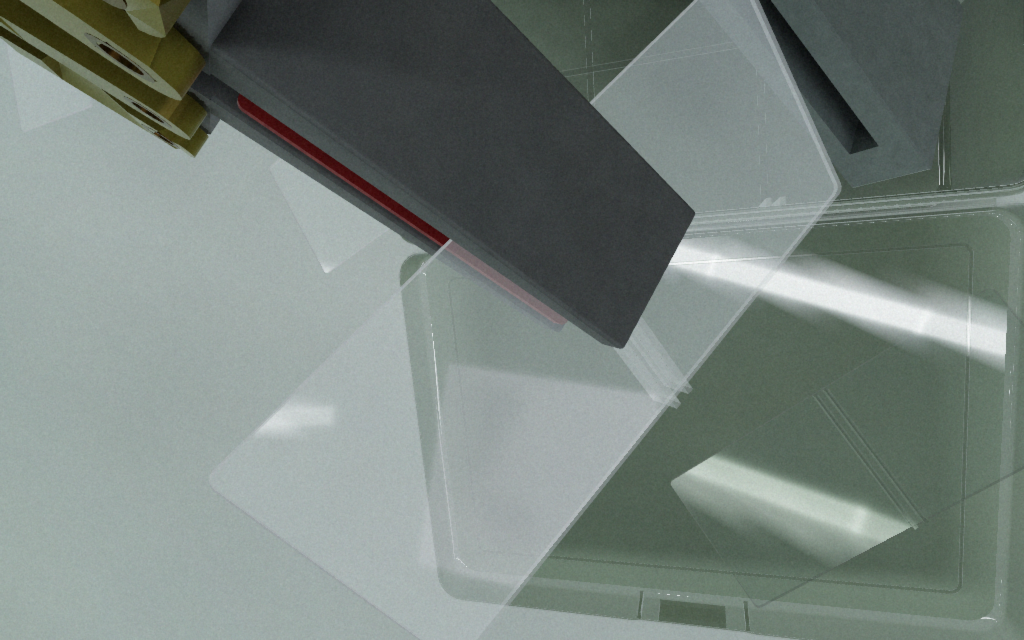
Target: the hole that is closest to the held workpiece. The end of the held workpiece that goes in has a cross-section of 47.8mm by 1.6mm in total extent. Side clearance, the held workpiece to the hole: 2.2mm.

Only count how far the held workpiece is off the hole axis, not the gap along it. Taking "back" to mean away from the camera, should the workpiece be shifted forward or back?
back
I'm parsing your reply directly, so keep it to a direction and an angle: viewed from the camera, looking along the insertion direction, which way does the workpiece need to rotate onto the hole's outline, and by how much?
counterclockwise 2.7°
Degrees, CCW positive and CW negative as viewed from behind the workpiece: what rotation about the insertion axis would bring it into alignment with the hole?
2.7°
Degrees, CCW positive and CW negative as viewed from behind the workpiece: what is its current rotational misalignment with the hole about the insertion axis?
-2.7°
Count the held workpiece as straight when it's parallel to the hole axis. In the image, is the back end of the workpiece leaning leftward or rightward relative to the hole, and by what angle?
Leftward, 18.6°
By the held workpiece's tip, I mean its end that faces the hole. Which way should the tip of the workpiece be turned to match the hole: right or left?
Left
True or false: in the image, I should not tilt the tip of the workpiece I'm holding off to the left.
False
